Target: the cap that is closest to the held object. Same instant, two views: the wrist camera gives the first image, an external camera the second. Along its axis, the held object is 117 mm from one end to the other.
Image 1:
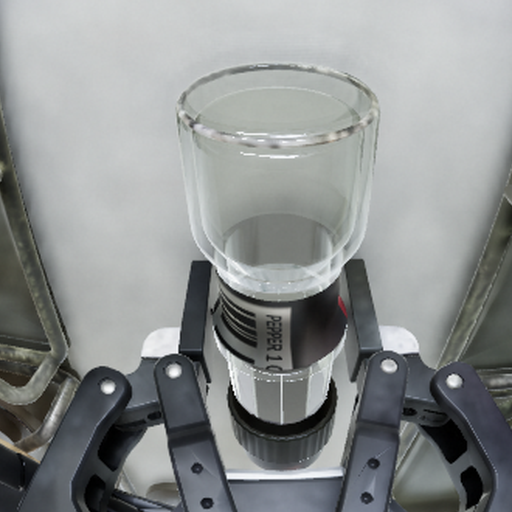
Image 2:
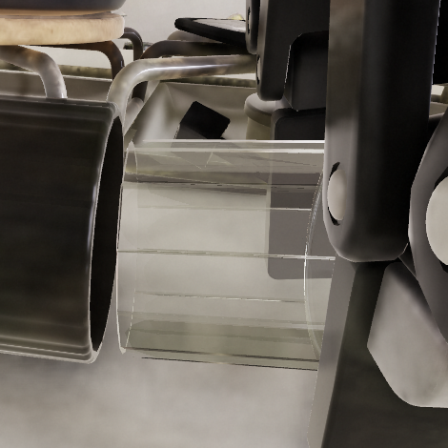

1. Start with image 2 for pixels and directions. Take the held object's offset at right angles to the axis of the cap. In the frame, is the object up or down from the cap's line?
It's down from the line in the frame.
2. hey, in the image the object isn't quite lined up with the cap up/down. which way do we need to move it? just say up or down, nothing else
up
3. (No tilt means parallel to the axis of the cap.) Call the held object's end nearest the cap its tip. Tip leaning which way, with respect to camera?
Away from the camera.
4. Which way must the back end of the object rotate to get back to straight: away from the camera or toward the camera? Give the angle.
Away from the camera, 2°
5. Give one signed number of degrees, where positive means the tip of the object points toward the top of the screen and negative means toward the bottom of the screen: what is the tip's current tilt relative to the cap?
-3
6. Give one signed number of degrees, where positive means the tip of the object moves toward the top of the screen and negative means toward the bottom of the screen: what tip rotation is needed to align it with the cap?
3
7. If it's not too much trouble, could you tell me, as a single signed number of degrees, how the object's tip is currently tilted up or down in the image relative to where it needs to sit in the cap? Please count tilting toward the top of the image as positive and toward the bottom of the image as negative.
-3°
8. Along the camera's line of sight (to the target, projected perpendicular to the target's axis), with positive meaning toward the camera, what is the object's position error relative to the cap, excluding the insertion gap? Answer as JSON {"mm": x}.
{"mm": -1.5}
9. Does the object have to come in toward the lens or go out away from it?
in
